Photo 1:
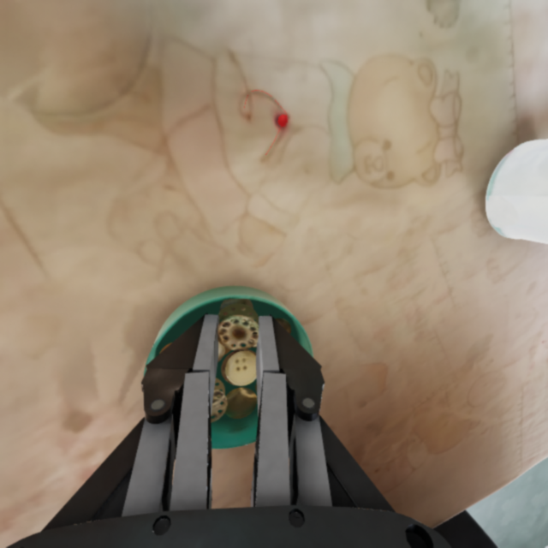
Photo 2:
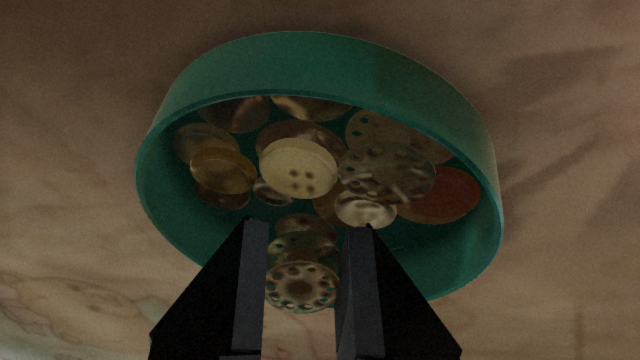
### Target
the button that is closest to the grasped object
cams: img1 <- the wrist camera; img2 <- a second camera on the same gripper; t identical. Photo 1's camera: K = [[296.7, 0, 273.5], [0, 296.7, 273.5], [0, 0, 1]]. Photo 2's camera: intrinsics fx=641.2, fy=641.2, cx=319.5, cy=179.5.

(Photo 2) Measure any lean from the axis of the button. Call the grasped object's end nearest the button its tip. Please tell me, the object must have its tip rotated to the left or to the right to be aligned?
To the right.
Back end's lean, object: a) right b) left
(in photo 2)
a
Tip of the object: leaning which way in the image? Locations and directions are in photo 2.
Left
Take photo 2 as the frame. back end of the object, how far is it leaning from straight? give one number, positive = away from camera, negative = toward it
-13.1°
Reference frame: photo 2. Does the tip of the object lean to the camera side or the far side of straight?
It leans to the far side, by 13.1°.
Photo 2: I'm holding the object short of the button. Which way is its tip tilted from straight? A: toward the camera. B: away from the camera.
B
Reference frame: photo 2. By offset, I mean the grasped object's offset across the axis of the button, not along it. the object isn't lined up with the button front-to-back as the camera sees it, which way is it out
forward, toward the camera
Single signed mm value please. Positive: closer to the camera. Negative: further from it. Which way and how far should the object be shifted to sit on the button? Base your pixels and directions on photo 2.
-2
